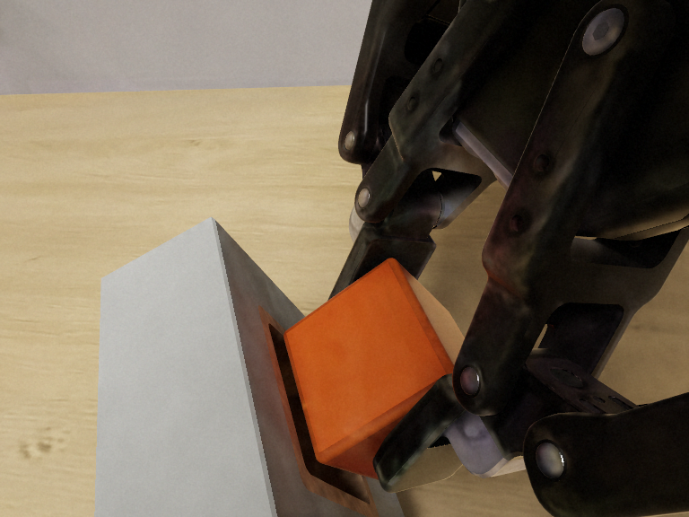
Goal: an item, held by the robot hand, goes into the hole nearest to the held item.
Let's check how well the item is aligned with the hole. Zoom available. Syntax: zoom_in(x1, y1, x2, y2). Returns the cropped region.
zoom_in(210, 137, 590, 517)
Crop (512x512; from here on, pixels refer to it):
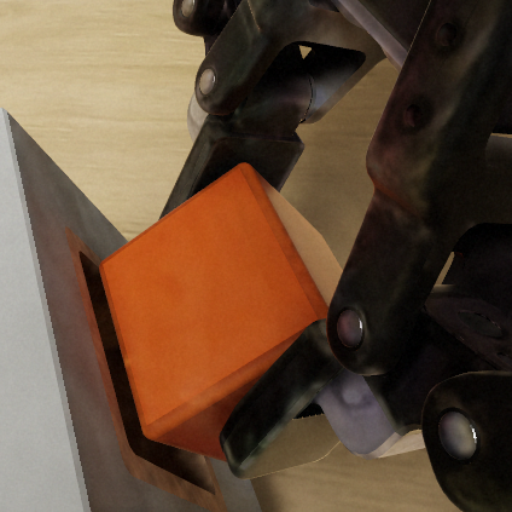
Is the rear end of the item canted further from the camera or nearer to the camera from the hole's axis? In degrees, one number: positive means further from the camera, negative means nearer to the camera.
-10
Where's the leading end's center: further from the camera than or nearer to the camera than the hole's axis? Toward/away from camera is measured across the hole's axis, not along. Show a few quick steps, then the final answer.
Leading end at x=170, y=368, hole at x=148, y=374
Gap along the axis ≈ 4.0 mm
Pushed straight in, it lands at x=154, y=376
Its miss has a component of 4.0 px further from the camera
Scale that way ≈ 1.28 px/mm
Offset = 4.0 / 1.28 = 3.1 mm
Answer: Further
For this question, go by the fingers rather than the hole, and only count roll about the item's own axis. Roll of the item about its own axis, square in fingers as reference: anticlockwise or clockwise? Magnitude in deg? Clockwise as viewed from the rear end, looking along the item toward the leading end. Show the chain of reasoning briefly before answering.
Across its leading end, its midline runs from x=146, y=293 to x=199, y=459
Square in the fingers, that would run from x=147, y=293 to x=199, y=459
So it's rolled about 1° anticlockwise
Answer: Anticlockwise, 1°
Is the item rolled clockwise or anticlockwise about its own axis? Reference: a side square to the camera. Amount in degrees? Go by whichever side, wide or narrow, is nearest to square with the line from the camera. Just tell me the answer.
Clockwise, 29°
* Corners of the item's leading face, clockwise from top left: x=93, y=262, x=191, y=318, x=247, y=473, x=139, y=442
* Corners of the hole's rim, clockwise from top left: x=76, y=247, x=159, y=324, x=217, y=497, x=130, y=452
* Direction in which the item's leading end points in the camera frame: [-0.79, 0.57, 0.23]
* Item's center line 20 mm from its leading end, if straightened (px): x=254, y=325
